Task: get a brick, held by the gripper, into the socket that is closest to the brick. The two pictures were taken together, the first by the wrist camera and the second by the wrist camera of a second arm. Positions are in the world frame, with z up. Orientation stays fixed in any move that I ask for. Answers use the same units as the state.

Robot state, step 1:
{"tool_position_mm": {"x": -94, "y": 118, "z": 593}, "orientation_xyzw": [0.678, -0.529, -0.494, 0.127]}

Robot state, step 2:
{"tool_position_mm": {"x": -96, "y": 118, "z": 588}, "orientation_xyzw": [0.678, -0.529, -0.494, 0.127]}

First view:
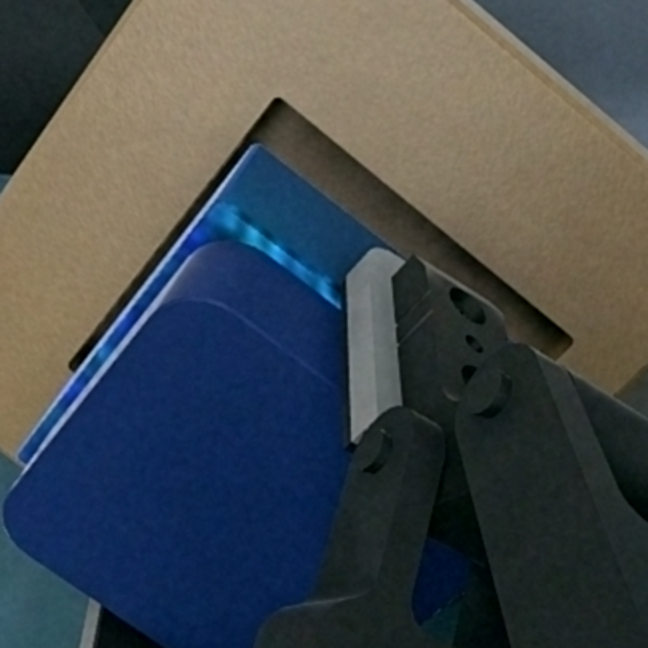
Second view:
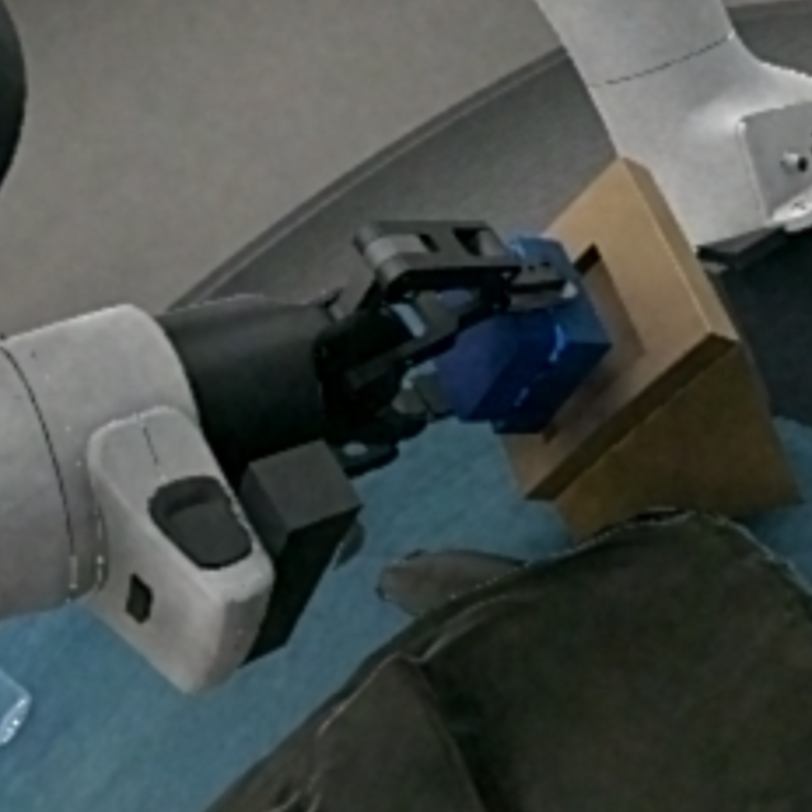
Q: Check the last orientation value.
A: [0.678, -0.529, -0.494, 0.127]
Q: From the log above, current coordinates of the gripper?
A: {"x": -96, "y": 118, "z": 588}
